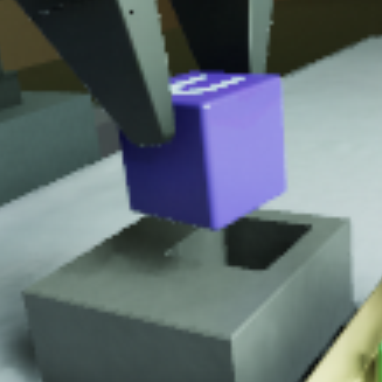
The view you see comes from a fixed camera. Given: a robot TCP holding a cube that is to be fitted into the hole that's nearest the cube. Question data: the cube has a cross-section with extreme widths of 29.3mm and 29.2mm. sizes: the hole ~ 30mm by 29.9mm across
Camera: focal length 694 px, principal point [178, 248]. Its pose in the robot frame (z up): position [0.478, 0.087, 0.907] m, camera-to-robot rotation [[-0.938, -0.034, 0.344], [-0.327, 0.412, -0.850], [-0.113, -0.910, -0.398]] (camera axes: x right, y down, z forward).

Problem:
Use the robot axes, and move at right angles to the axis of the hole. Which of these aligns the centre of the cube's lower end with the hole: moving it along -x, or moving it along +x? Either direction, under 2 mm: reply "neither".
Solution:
-x

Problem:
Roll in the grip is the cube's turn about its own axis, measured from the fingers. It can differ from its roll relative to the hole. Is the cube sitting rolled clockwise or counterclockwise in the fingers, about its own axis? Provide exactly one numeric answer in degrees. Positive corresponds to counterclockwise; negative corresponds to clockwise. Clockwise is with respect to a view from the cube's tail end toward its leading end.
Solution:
-1

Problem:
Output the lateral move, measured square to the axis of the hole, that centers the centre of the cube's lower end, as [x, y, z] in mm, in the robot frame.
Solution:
[-5.2, -6.9, 0.0]

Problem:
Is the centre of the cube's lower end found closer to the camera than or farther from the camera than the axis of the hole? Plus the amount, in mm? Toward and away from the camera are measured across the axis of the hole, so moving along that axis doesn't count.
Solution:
Can't tell exactly from this view: somewhere between 12.0 mm closer and 2.0 mm closer. A closer look or another angle would help.

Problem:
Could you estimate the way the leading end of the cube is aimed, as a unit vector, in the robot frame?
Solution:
[0.00, 0.00, -1.00]

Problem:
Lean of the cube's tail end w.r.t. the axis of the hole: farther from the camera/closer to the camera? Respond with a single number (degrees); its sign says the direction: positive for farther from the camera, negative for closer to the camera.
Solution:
0

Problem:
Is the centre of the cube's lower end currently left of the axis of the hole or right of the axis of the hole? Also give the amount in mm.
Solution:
left, 7.1 mm

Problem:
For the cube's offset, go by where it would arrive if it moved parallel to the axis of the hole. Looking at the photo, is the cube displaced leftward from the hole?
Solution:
Yes
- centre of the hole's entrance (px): [239, 240]
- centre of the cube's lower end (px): [208, 202]
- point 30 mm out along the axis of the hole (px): [230, 129]
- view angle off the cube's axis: 70 degrees
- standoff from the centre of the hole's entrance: 13.2 mm
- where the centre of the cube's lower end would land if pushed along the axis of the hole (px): [213, 250]
